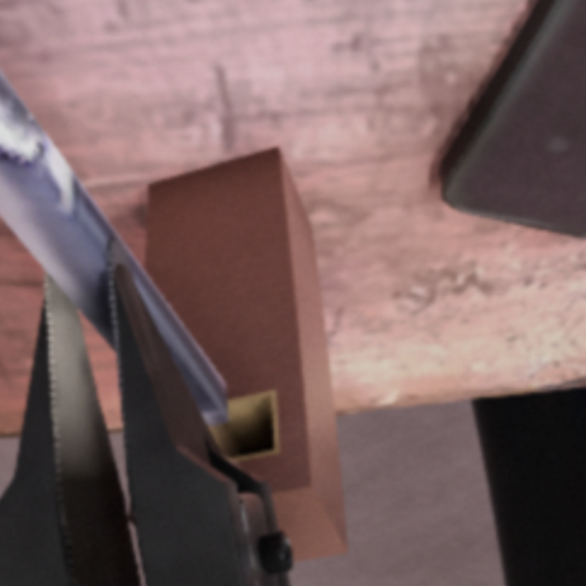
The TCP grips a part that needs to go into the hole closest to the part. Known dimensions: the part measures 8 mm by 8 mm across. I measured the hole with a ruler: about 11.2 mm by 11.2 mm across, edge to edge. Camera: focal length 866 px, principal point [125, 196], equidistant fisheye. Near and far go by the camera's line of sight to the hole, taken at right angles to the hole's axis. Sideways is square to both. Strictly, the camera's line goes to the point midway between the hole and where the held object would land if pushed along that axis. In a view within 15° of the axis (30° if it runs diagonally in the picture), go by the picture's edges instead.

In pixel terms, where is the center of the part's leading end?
[205, 408]
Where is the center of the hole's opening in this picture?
[241, 428]
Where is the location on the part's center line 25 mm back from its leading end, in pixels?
[144, 331]
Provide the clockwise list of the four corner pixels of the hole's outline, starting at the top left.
[211, 407], [271, 394], [274, 449], [211, 461]
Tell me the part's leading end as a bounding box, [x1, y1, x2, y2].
[183, 383, 229, 433]
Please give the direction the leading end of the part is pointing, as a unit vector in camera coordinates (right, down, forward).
[0.44, 0.64, 0.63]
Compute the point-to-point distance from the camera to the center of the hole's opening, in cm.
15.2 cm
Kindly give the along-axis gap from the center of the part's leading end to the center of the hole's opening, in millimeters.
4
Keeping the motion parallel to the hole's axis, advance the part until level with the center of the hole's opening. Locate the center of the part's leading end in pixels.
[214, 420]
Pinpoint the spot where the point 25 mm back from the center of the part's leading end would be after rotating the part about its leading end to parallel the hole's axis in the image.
[150, 323]
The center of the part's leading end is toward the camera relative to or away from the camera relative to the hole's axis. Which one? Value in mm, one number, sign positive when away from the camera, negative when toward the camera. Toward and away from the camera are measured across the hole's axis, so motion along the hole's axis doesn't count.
5
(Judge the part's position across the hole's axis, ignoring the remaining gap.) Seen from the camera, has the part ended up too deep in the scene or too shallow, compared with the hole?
Too deep
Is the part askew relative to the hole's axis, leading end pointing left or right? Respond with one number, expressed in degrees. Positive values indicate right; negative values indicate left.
3
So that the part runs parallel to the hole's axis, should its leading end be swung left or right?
left
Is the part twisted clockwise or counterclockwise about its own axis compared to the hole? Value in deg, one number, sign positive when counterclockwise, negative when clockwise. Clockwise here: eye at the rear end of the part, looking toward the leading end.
3
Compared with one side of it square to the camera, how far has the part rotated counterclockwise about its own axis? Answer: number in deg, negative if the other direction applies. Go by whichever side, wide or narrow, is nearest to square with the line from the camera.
-28
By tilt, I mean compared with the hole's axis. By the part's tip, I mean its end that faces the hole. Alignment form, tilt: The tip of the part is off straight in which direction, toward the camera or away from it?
The tip is off straight by 2° away from the camera.
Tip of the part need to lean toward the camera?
Yes
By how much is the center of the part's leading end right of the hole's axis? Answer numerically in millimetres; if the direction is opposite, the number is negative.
-3
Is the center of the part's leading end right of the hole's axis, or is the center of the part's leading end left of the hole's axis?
left
